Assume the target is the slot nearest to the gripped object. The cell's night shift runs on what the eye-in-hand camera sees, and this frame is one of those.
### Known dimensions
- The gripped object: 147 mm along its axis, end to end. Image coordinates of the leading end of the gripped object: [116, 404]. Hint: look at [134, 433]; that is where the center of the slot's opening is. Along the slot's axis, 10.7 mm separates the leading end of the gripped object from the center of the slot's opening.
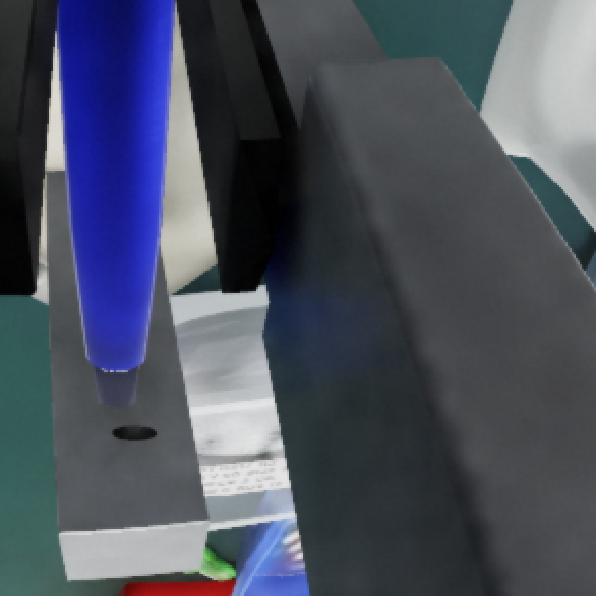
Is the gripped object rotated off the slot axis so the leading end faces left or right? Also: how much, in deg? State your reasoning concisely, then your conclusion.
Leading end at [116, 404]
50 mm back along its center line: [115, 262]
If it were straight, that would be at [112, 228]
The difference has a component of 3.3 px right
At about 7.1 px/mm, that's 3.3 / 7.1 = 0.5 mm
Its back end leans asin(0.5 / 50) = 1° that way, so its leading end points left
=> 1° left
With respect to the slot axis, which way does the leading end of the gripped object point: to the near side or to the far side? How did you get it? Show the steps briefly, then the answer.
Leading end at [116, 404]
50 mm back along its center line: [115, 262]
If it were straight, that would be at [112, 228]
The difference has a component of 32.4 px to the near side
At about 5.11 px/mm, that's 32.4 / 5.11 = 6.3 mm
Its back end leans asin(6.3 / 50) = 7° that way, so its leading end points to the far side
=> far side
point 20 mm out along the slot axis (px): [134, 381]
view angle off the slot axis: 29°
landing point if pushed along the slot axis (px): [117, 431]
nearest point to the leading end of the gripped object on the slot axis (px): [134, 406]
